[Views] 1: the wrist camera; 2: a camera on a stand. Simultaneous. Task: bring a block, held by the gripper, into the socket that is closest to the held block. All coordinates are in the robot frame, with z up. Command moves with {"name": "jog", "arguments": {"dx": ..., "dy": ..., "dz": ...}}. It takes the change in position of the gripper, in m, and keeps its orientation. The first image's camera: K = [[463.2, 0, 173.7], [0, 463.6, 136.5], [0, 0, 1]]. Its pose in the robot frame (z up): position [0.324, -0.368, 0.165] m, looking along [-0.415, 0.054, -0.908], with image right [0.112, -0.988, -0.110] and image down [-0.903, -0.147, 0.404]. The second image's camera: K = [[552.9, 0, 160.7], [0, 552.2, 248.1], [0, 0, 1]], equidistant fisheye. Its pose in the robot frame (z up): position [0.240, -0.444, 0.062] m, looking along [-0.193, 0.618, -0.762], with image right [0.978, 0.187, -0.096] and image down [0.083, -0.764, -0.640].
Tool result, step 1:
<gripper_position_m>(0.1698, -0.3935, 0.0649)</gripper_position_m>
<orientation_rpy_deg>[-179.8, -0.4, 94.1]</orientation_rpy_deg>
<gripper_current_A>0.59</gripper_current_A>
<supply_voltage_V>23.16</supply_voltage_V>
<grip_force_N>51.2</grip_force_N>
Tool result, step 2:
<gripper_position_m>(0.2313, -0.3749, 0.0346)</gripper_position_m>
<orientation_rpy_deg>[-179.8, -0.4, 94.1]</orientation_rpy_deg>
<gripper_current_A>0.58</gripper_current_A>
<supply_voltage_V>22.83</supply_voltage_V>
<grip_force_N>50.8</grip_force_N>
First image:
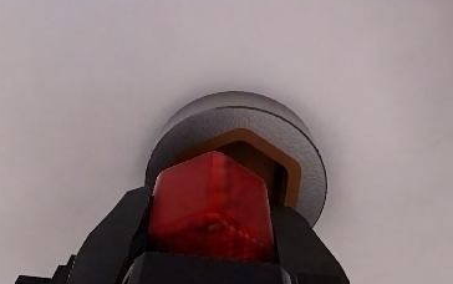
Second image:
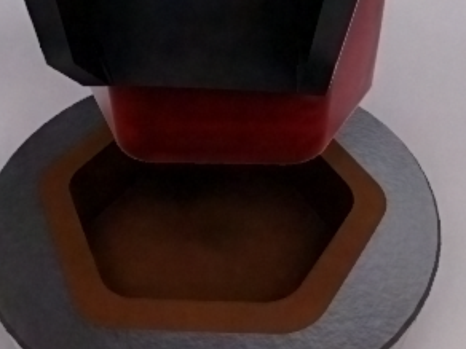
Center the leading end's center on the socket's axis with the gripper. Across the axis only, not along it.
{"name": "jog", "arguments": {"dx": -0.0019, "dy": -0.0095, "dz": 0.0000}}

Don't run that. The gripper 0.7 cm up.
{"name": "jog", "arguments": {"dx": 0.0000, "dy": 0.0000, "dz": 0.0070}}

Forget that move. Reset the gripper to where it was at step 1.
{"name": "jog", "arguments": {"dx": -0.0615, "dy": -0.0186, "dz": 0.0303}}
